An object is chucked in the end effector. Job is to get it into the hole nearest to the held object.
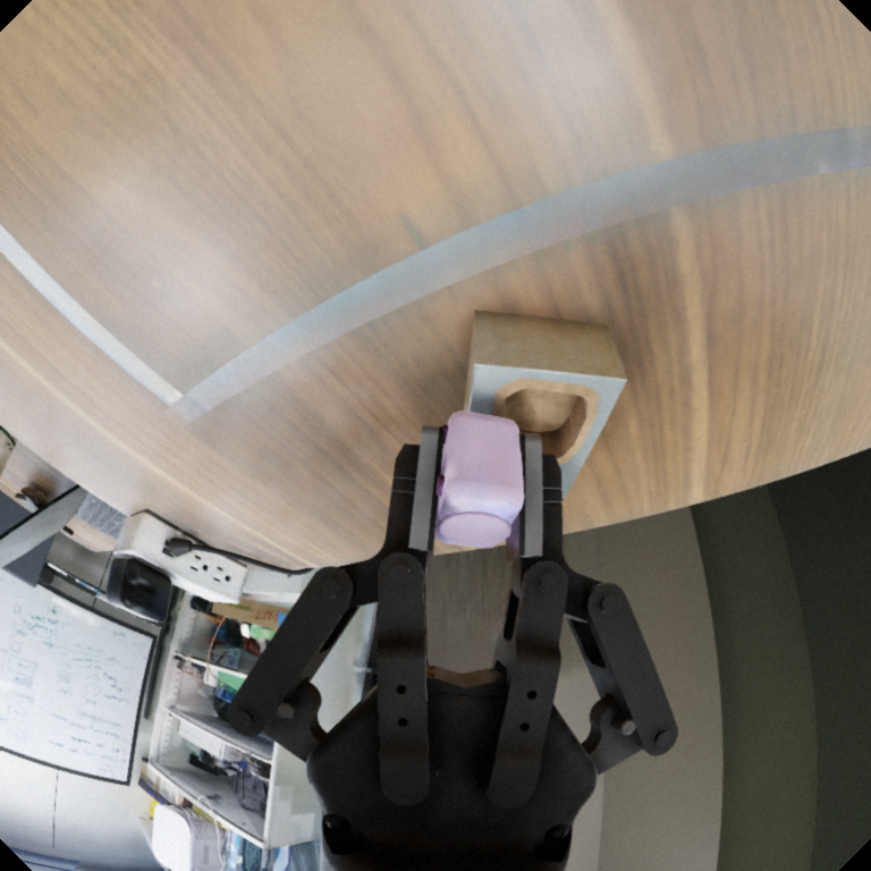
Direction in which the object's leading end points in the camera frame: [0.07, -0.77, 0.63]
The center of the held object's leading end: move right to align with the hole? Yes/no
Yes
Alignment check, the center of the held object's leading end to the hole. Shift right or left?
Right
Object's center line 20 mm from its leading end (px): (475, 492)
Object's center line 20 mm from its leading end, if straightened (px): (475, 493)
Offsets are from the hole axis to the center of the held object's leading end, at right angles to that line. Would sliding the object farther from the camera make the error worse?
No
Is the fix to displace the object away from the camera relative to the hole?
Yes
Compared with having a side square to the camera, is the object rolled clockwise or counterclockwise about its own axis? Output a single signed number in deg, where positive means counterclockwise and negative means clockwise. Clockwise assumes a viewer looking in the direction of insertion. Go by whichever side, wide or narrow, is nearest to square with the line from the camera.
-11
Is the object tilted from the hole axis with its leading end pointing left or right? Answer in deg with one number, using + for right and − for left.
0
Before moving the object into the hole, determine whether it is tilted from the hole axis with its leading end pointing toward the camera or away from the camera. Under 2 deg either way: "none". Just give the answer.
none
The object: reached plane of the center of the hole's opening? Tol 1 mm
No
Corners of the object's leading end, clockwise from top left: (454, 405), (517, 415), (494, 469), (440, 462)
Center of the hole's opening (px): (540, 428)
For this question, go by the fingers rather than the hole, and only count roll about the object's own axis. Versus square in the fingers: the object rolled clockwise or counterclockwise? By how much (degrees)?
6 deg clockwise
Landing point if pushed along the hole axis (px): (476, 416)
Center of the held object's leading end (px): (476, 440)
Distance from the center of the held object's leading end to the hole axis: 23.9 mm
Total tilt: 1 deg
